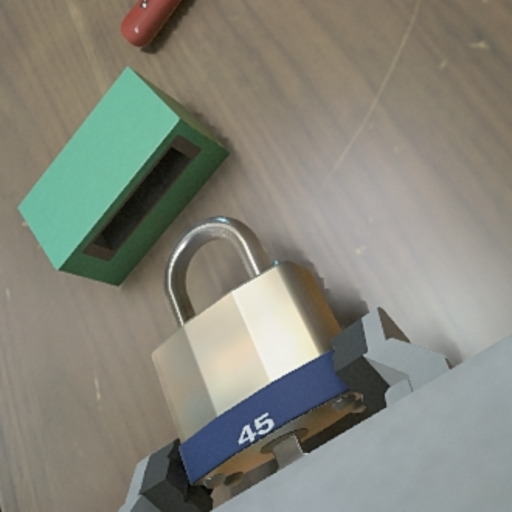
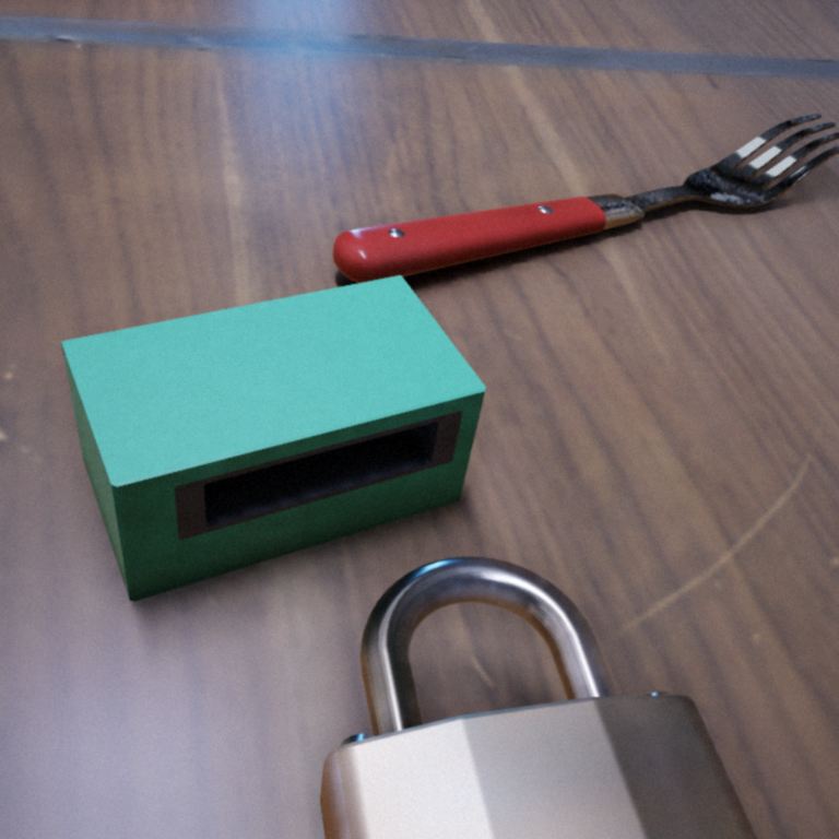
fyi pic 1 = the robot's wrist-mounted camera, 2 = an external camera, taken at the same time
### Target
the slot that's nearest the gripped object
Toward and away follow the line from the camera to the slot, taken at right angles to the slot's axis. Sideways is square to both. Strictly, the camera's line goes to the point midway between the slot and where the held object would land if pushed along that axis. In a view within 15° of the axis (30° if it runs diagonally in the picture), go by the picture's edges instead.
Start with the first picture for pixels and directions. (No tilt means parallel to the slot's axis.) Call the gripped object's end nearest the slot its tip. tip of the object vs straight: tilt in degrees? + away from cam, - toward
-3°

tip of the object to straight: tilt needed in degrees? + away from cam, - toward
+3°

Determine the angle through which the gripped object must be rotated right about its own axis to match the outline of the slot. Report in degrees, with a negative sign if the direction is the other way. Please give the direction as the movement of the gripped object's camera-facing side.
0

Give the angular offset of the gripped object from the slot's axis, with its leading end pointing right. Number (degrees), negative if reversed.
+14

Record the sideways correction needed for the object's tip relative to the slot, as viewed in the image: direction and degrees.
Left, 14°

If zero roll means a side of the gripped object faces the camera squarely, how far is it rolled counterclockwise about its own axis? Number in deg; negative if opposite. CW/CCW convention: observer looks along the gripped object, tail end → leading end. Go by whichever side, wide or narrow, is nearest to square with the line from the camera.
+26

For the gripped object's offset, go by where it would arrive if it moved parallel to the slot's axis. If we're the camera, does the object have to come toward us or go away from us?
away from us

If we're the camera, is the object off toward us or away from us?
toward us
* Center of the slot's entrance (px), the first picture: [141, 200]
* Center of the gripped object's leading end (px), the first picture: [192, 227]
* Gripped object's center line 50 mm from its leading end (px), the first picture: [252, 367]
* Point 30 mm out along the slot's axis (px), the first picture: [185, 254]
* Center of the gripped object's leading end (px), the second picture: [453, 562]
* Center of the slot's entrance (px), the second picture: [326, 473]
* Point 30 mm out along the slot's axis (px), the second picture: [397, 602]
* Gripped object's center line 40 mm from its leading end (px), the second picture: [525, 802]
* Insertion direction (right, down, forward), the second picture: [-0.44, -0.66, 0.60]
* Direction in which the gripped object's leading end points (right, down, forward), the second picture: [-0.21, -0.69, 0.70]
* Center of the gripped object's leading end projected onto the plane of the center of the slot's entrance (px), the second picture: [376, 437]
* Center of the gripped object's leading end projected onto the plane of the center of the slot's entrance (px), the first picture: [147, 174]

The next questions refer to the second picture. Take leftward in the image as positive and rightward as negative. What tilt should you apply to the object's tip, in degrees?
13°

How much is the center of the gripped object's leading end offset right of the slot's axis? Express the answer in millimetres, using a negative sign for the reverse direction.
+11

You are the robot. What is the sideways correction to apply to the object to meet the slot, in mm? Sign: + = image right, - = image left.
-11 mm
